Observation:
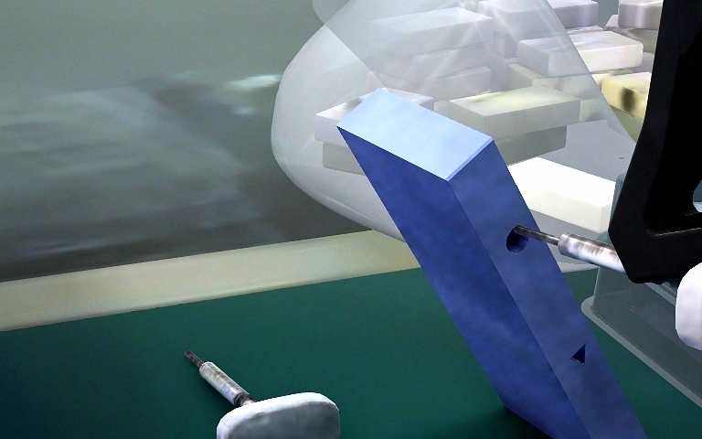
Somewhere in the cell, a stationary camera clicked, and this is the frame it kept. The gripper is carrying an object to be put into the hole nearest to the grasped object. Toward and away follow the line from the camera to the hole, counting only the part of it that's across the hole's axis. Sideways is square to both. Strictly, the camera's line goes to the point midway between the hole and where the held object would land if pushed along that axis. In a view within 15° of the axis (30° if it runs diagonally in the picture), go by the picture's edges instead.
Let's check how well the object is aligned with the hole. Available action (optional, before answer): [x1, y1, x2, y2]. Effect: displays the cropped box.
[460, 140, 620, 300]
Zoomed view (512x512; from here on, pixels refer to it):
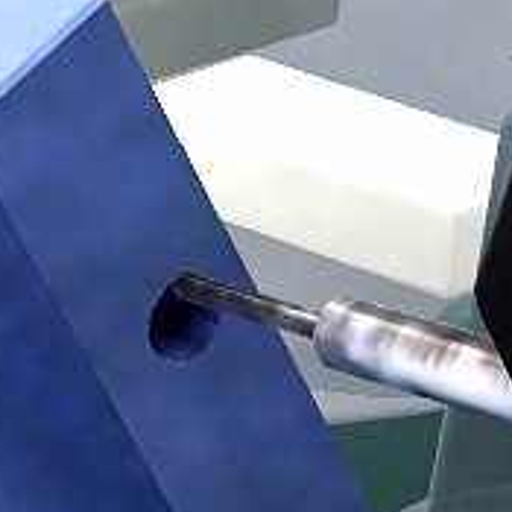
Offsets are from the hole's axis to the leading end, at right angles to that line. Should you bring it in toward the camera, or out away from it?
Out away from it
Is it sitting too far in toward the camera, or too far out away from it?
Too far in toward the camera
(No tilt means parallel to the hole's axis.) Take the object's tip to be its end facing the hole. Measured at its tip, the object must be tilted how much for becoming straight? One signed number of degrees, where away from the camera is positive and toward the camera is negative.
-4°
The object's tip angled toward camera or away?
away
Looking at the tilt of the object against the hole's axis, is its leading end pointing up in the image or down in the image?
down
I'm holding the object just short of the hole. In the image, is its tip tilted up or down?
Down
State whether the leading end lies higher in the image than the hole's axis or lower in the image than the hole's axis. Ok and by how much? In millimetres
higher, 2.3 mm
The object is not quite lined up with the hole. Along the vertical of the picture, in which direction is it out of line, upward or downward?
Upward
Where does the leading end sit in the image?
(181, 284)
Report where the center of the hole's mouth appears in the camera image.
(185, 318)
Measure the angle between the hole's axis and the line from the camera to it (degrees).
45°
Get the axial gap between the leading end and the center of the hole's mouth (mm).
3.2 mm
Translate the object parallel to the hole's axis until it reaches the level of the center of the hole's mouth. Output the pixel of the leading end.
(156, 271)
